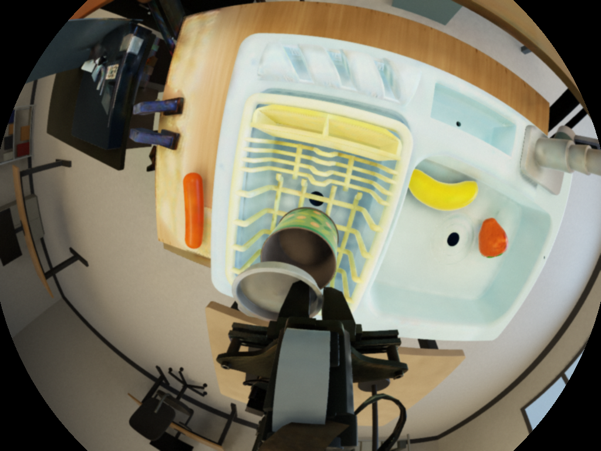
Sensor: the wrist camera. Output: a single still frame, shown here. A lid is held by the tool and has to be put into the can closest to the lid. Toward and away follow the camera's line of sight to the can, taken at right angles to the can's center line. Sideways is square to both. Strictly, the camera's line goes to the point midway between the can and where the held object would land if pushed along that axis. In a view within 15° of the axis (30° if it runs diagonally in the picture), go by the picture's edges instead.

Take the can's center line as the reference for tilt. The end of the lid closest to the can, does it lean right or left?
It leans left.

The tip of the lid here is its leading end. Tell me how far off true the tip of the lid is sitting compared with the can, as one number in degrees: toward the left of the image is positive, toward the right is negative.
9°

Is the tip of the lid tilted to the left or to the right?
The tip is tilted to the left.

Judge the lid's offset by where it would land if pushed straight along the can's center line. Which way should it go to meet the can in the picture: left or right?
Right

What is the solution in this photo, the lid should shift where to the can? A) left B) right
B

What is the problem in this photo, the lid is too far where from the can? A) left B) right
A

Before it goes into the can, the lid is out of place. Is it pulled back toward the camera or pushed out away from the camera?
Pushed out

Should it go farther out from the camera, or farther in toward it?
Farther in toward the camera, 11 mm.

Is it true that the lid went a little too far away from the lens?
Yes

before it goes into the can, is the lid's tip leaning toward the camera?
yes

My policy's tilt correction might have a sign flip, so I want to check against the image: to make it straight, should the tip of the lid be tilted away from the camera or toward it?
The tip should be tilted away from the camera.
